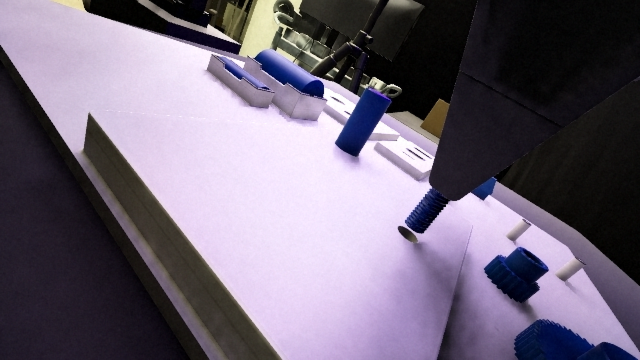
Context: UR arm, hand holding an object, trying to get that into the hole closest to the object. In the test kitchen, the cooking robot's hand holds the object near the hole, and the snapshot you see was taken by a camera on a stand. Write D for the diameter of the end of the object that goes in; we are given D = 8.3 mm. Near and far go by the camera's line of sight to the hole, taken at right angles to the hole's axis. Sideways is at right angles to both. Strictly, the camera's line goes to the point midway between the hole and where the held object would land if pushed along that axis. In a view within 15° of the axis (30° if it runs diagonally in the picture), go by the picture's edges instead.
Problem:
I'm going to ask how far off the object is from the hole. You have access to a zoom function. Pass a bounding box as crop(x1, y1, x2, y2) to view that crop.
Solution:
crop(360, 170, 460, 270)
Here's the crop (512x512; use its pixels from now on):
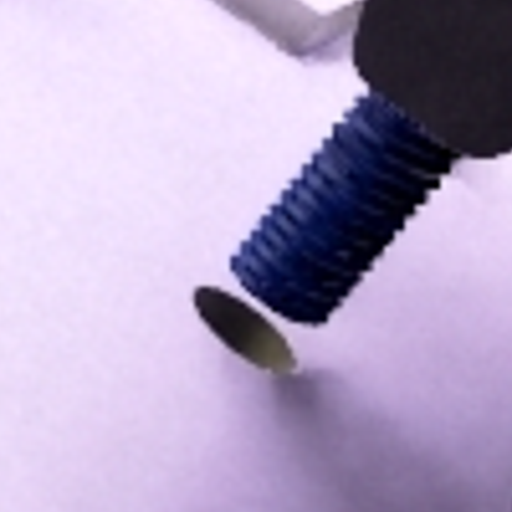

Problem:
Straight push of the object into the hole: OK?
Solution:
Yes. It's lined up and straight, so guide it straight in.

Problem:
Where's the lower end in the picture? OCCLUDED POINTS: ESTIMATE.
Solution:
(276, 291)

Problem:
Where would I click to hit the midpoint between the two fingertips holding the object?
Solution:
(421, 86)

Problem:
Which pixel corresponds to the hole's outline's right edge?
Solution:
(295, 368)

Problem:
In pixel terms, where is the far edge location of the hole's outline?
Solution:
(259, 311)

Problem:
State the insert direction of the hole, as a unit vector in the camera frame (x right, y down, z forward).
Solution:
[-0.46, 0.79, 0.40]

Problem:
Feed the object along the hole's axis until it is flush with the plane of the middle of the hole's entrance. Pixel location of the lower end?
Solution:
(246, 327)

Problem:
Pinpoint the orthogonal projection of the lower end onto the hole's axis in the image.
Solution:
(275, 291)

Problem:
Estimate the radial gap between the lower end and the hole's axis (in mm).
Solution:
0 mm
